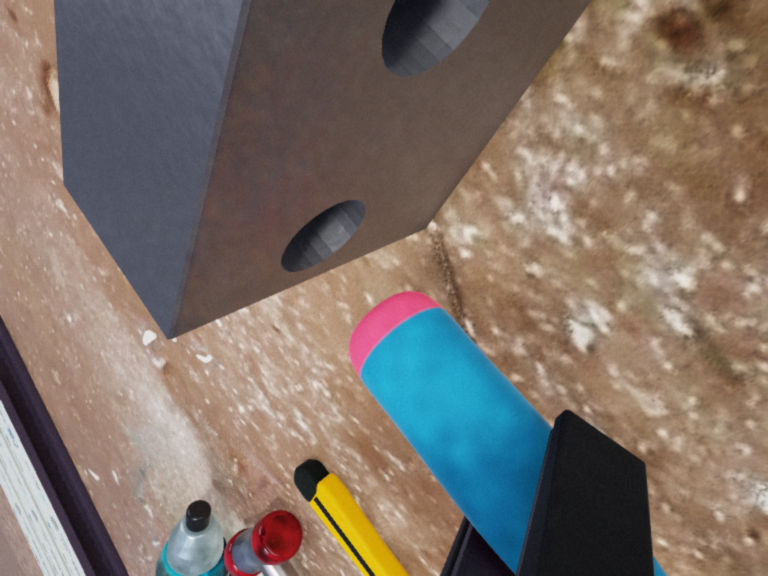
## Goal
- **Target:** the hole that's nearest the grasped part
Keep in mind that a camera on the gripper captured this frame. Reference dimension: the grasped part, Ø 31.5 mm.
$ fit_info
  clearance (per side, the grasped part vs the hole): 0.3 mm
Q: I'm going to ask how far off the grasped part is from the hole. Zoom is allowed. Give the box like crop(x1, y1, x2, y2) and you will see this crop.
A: crop(210, 146, 640, 576)
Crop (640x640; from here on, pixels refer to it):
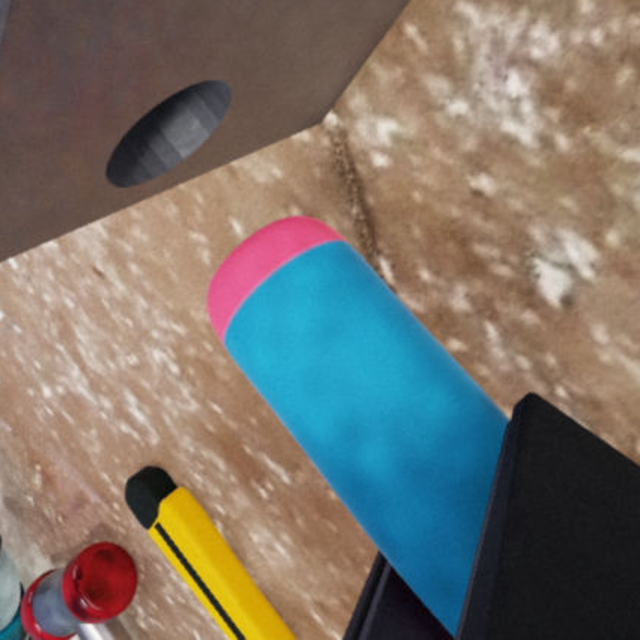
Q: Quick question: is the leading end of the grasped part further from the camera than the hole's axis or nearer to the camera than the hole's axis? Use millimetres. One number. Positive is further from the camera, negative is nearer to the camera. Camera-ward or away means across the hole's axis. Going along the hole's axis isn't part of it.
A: +0.8
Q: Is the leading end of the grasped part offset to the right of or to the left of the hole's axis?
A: left
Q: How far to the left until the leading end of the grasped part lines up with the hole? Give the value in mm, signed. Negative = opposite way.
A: -2.2
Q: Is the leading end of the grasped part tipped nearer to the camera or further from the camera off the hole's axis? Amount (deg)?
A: 14° further
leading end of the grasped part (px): [258, 261]
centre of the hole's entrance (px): [170, 135]
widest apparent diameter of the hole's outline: 155 px
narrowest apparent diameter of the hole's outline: 60 px
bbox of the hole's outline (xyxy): [105, 79, 231, 187]
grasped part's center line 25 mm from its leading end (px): [337, 355]
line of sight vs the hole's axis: 68°
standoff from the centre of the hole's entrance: 32.5 mm
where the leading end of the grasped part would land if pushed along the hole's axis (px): [163, 143]
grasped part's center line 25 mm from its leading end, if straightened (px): [339, 360]
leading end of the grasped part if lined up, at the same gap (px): [266, 253]
